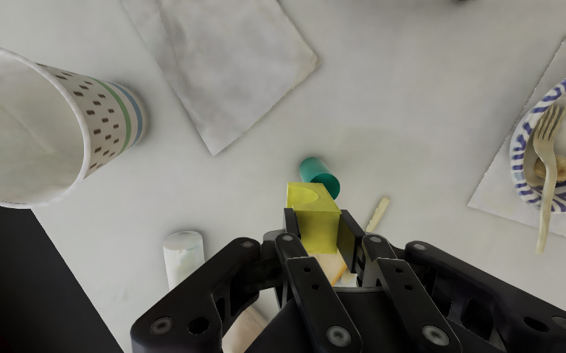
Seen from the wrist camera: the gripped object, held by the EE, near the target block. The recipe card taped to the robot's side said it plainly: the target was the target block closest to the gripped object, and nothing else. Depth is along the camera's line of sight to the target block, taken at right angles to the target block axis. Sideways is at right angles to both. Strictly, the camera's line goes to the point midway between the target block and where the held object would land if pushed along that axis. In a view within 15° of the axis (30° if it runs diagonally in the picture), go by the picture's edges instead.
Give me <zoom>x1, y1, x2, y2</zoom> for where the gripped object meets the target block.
<zoom>230, 120, 360, 250</zoom>
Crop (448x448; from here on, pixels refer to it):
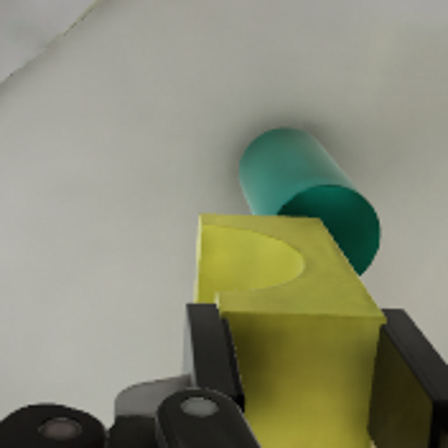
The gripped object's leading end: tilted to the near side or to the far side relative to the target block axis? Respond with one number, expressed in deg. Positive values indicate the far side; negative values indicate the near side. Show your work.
Leading end at (255, 271)
50 mm back along its center line: (287, 363)
If it were straight, that would be at (294, 373)
The difference has a component of 11.8 px to the near side
At about 4.6 px/mm, that's 11.8 / 4.6 = 2.6 mm
Its back end leans asin(2.6 / 50) = 3° that way, so its leading end points to the far side
So: 3
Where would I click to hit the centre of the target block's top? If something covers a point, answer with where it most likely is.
(325, 239)
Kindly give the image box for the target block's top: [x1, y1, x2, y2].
[268, 185, 381, 291]
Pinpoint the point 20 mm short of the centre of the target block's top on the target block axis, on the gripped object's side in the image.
(345, 270)
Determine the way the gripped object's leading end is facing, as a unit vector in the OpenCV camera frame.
[-0.05, -0.27, 0.96]
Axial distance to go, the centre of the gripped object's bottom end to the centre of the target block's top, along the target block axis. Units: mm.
3.6 mm
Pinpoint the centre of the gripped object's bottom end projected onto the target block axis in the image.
(328, 244)
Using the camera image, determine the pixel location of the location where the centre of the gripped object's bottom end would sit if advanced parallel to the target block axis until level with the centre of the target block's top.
(252, 265)
